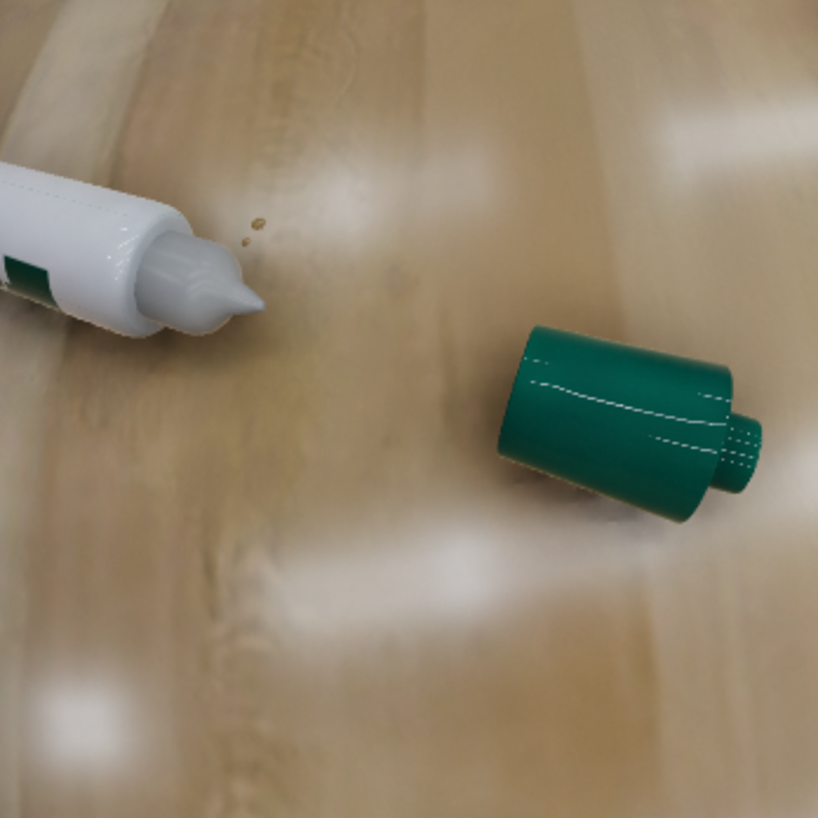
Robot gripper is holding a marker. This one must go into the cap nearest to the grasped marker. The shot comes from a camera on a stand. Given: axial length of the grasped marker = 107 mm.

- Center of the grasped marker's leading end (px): [263, 307]
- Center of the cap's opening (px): [516, 389]
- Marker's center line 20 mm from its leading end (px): [132, 265]
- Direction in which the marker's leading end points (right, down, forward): [0.95, 0.28, -0.17]
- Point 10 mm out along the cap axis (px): [430, 363]
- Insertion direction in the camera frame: [0.94, 0.28, -0.17]
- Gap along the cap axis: 31 mm
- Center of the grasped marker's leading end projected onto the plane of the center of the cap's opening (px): [517, 383]
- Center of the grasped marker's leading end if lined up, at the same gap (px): [265, 313]

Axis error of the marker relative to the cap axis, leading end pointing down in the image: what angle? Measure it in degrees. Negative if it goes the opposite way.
0

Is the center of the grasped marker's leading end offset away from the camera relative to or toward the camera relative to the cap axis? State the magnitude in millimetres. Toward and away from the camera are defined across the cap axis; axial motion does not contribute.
Unclear from this view: probably between 14 mm toward and 5 mm away. A closer look or another angle would help.
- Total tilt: 0°
